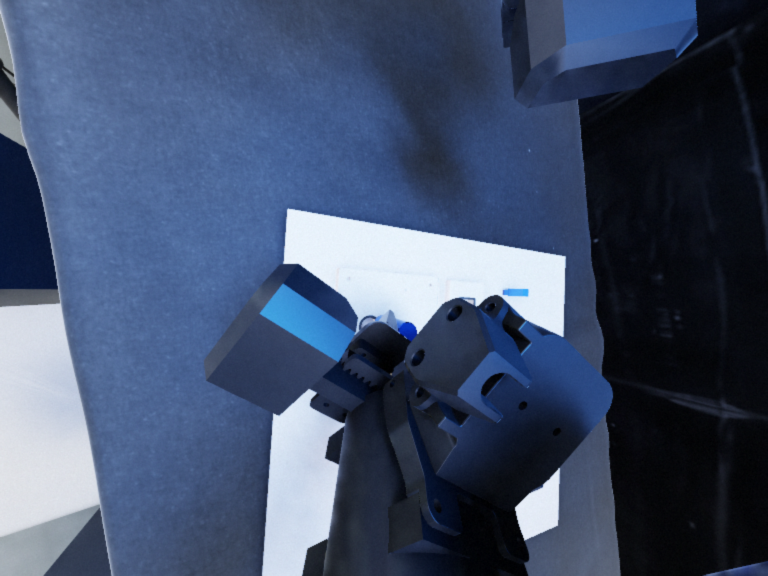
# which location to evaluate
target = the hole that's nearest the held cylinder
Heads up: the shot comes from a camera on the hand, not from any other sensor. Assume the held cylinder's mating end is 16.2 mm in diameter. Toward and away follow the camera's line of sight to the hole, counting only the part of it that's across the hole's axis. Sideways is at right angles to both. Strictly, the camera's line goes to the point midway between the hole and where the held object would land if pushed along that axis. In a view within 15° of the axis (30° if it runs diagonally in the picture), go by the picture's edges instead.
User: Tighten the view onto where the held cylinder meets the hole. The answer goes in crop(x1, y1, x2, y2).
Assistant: crop(350, 280, 450, 380)
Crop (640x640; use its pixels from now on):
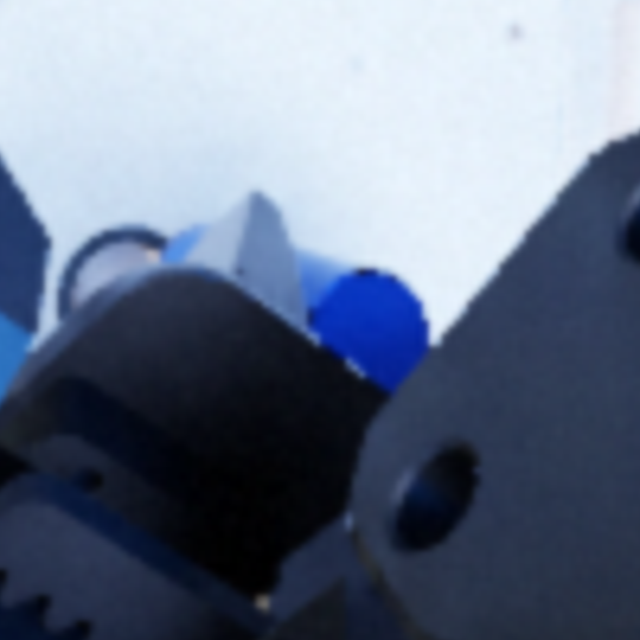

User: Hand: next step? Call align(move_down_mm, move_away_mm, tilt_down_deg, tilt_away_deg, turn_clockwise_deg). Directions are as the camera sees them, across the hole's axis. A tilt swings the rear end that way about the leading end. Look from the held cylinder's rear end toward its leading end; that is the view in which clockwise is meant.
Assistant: align(6.3, -3.1, -1, 0, 0)
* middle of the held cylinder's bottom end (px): (205, 279)
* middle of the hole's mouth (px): (126, 298)
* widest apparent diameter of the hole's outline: 115 px
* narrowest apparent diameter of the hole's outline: 105 px
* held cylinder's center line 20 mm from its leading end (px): (262, 300)
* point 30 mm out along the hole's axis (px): (200, 327)
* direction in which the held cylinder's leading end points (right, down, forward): [-0.37, 0.00, 0.93]

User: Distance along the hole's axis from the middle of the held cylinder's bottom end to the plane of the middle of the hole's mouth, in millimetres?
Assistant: Hard to tell from this far: probably 14 to 40 mm. A closer look would help.
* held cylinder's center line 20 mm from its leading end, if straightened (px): (263, 297)
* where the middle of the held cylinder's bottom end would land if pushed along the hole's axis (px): (157, 264)
